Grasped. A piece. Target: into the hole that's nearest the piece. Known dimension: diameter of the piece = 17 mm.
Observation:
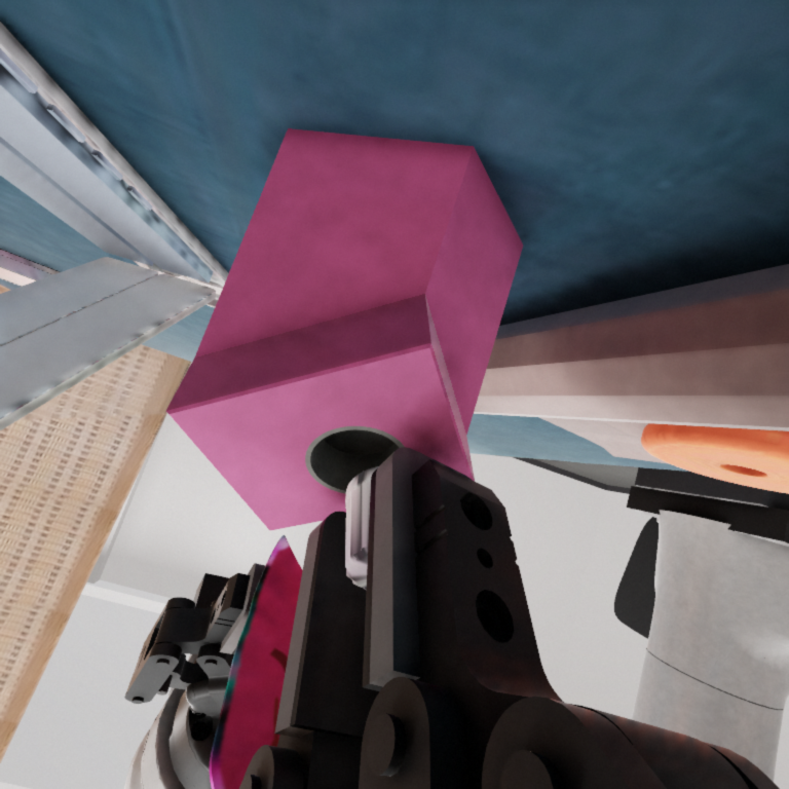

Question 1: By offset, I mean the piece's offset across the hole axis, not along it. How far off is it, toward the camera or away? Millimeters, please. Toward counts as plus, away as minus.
-5.9 mm
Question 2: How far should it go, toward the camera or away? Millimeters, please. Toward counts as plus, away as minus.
+5.9 mm
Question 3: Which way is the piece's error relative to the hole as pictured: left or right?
Right
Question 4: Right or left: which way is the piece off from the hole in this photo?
It's off to the right.
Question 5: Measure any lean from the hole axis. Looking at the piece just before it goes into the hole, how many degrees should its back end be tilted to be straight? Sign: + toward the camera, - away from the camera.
-5°
